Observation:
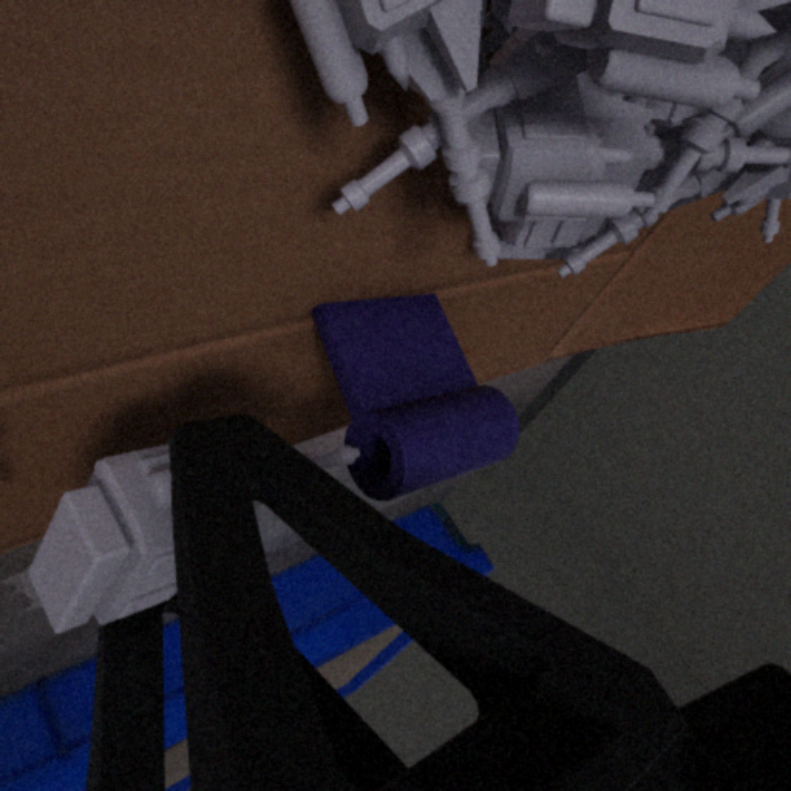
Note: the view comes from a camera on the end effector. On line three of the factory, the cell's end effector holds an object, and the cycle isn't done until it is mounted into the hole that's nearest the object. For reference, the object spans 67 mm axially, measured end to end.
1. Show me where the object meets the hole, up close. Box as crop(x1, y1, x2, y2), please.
crop(250, 370, 410, 530)
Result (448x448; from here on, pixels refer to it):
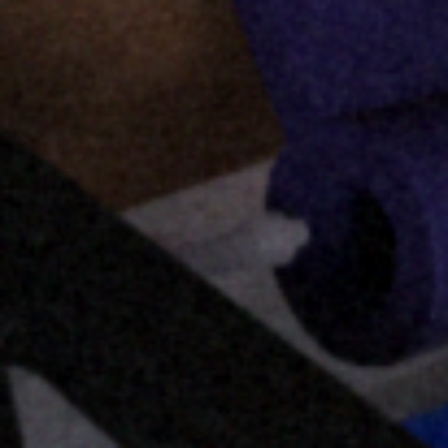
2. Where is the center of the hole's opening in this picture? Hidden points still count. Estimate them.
(345, 244)
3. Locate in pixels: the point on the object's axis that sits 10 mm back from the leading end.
(204, 258)
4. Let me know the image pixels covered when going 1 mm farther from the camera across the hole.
8.2
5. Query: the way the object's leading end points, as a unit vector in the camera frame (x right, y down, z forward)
[0.66, -0.14, 0.74]
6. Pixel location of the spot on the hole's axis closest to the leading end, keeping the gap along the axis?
(326, 250)
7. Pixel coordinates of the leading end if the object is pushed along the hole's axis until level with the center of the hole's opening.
(317, 226)
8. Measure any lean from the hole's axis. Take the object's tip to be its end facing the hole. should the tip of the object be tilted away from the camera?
no
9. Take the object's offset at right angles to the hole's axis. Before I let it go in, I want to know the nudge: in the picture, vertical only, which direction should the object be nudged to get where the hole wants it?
Down
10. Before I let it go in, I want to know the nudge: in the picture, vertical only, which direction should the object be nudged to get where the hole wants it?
Down
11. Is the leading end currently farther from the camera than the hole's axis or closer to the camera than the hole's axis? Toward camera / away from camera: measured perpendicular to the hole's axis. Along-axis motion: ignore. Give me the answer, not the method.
farther
